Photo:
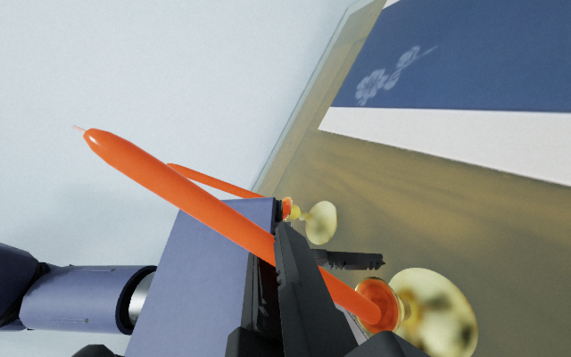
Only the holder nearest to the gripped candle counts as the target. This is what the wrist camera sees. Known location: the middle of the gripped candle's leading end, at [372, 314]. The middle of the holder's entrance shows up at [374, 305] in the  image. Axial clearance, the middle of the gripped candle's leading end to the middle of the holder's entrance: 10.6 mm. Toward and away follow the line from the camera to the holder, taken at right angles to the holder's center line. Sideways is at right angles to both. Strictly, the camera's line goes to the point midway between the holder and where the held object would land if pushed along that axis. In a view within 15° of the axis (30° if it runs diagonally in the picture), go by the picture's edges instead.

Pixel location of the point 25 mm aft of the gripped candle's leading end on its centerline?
[348, 298]

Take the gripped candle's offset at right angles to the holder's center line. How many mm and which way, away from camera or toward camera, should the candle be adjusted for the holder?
6 mm away from the camera.

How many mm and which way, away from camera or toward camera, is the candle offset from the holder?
6 mm toward the camera.

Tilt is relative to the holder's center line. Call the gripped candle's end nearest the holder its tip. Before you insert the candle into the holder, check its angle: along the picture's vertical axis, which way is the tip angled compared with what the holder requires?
Down

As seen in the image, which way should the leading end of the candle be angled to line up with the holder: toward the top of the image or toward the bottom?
top

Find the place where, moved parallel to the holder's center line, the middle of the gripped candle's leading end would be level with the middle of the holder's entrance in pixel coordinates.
[383, 314]

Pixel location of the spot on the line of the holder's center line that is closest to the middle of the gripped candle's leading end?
[364, 304]

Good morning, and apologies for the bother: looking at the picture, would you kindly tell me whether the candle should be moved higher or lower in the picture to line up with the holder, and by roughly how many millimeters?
Higher, by 5 mm

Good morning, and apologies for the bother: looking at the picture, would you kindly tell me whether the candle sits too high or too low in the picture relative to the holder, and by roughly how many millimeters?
Too low, by 5 mm
